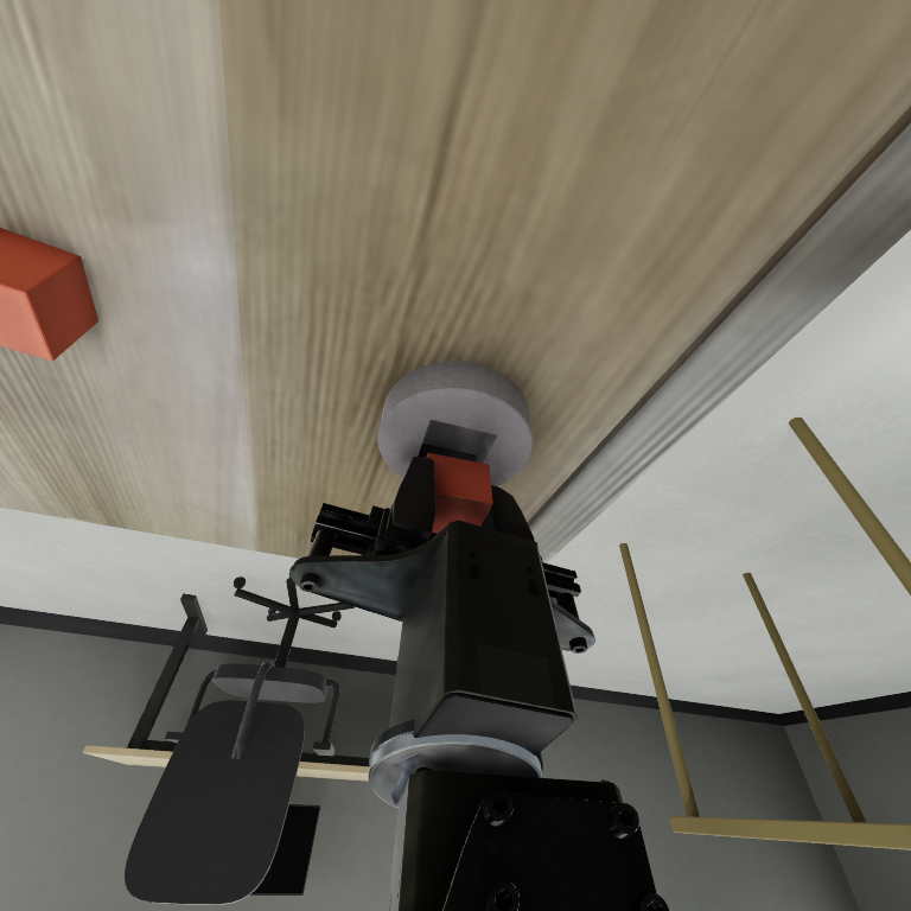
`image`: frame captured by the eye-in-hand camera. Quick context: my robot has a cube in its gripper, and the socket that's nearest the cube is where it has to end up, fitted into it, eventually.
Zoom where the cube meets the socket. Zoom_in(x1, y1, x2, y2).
zoom_in(380, 380, 580, 580)
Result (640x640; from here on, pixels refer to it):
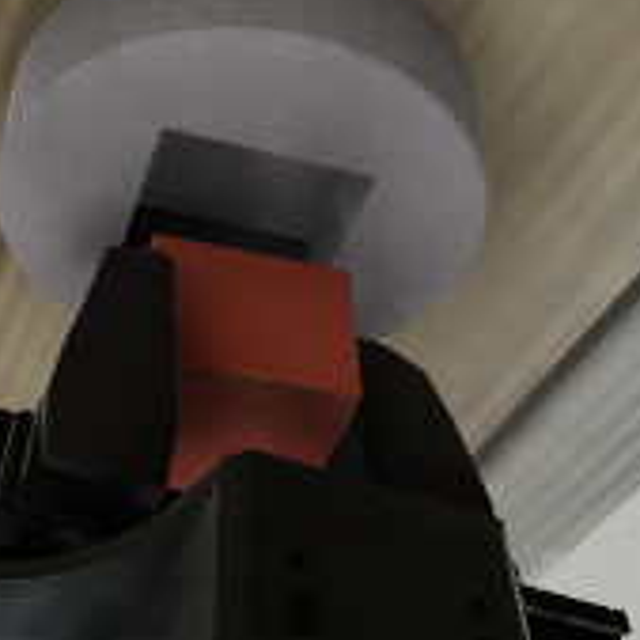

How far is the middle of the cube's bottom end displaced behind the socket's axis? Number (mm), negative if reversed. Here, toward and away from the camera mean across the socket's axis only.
12.4

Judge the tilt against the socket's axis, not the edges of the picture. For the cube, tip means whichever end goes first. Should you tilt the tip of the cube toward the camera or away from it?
toward

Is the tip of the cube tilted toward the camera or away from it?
away

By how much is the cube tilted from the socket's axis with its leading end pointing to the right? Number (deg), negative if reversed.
-1

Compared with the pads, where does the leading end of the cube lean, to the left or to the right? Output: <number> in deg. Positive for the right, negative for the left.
1
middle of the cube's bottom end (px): [232, 327]
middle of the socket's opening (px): [240, 223]
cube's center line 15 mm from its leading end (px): [229, 392]
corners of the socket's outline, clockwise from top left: [162, 126], [377, 178], [308, 306], [115, 264]
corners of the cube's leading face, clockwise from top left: [153, 230], [352, 269], [303, 415], [119, 381]
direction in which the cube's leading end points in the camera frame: [0.02, -0.56, 0.83]
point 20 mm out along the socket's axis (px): [234, 331]
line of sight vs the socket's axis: 48°
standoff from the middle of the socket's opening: 9.9 mm
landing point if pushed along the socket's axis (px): [234, 276]
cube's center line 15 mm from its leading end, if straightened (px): [227, 411]
